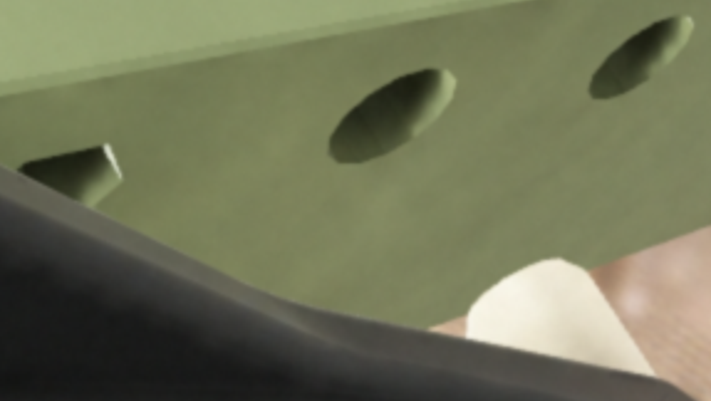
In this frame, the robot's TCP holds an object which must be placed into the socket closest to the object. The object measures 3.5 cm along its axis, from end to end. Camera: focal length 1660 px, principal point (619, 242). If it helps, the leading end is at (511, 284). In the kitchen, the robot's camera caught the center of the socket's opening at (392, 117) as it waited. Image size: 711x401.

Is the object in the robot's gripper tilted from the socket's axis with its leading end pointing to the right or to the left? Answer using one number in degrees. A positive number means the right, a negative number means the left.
1
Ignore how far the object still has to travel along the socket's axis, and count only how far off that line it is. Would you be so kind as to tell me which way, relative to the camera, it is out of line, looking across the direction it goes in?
Toward the camera
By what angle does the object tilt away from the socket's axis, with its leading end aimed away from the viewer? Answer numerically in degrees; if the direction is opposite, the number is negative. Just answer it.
-2
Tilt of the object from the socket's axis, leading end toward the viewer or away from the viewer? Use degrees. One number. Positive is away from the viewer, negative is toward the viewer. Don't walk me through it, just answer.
-2
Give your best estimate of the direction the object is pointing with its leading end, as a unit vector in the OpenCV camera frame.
[-0.54, -0.81, 0.22]
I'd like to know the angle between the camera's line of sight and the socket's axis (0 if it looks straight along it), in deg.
68°
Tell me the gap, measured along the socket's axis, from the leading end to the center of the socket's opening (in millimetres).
13.5 mm
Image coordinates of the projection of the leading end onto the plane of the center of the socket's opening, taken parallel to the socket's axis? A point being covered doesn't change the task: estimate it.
(390, 105)
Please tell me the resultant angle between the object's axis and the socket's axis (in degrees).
2°
